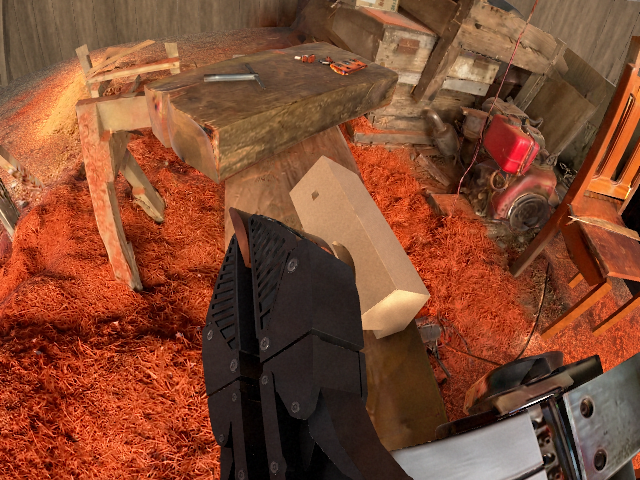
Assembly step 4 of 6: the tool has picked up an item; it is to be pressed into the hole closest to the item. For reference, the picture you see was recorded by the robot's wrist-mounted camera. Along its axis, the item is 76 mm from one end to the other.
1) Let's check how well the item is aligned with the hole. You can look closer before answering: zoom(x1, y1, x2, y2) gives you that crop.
zoom(170, 130, 410, 370)
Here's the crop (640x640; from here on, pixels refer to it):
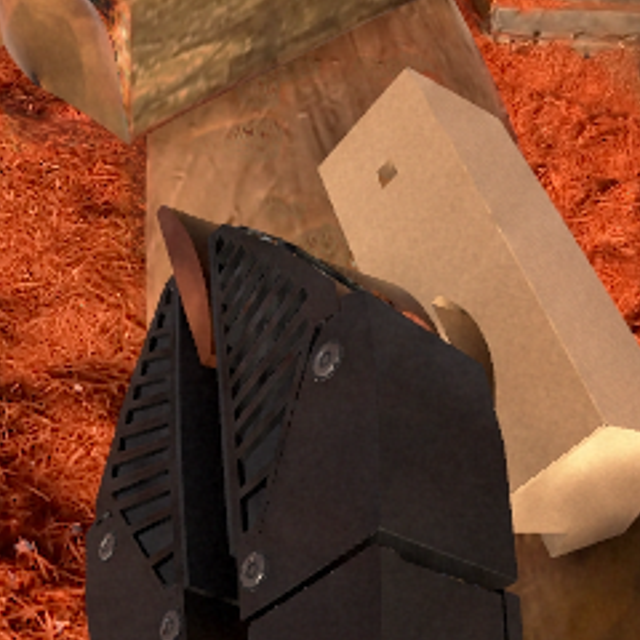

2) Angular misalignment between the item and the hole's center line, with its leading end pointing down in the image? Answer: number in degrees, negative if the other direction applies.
0

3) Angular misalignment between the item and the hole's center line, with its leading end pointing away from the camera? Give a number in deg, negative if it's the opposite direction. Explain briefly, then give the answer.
If it were straight, the item would be seen about 45° from end-on
It's seen about 36° from end-on
Its rear end leans 45 - 36 = 9° towards the camera, so its leading end points away from the camera
Answer: 9

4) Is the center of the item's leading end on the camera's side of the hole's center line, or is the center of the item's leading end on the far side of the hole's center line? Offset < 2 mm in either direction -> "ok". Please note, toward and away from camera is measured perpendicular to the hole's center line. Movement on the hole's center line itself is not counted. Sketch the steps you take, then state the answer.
Leading end at [428, 337], hole at [469, 345]
Gap along the axis ≈ 21.8 mm
Pushed straight in, it lands at [486, 353]
Its miss has a component of 18.1 px towards the camera
Scale that way ≈ 2.89 px/mm
Offset = 18.1 / 2.89 = 6.3 mm
Answer: Camera's side

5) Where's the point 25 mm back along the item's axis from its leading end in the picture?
[363, 319]

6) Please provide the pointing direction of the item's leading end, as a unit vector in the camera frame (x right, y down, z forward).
[0.59, 0.19, 0.78]
